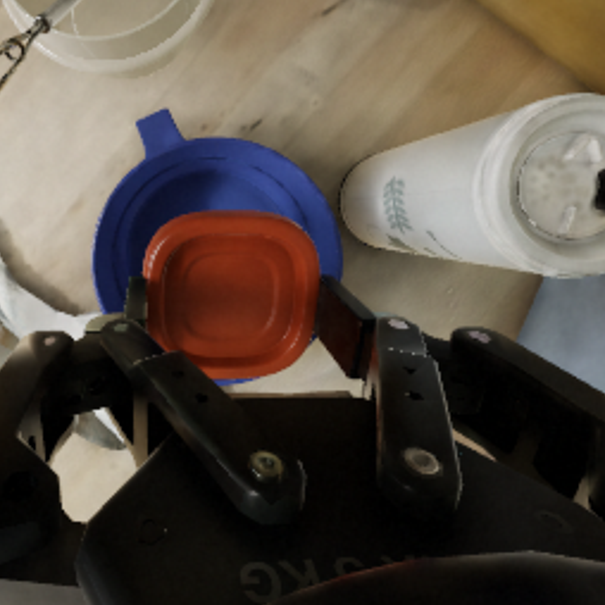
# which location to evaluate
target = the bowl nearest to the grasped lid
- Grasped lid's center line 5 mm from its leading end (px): [230, 299]
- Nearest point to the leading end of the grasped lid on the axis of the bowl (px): [215, 266]
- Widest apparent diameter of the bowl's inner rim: 242 px
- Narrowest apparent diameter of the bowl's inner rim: 236 px

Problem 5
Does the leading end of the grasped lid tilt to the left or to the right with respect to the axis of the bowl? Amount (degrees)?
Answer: 6° left

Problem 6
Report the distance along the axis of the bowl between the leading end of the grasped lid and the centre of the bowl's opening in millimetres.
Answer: Unclear when looking along the axis: about 2 to 21 mm. A look from the side would help.

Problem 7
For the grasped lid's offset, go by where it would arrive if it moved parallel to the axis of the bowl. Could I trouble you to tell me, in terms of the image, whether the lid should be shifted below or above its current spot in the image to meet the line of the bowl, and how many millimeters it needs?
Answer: Above, 11 mm

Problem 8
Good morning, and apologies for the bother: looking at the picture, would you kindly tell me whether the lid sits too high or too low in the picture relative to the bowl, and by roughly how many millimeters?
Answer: Too low, by 11 mm

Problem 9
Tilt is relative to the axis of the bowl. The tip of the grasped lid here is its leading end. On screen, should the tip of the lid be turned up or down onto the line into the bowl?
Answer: down

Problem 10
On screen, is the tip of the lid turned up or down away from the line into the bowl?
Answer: up
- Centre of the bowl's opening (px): [213, 263]
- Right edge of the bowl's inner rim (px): [338, 264]
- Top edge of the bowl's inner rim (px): [214, 141]
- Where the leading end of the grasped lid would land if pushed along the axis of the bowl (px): [225, 288]
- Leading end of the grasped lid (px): [227, 294]
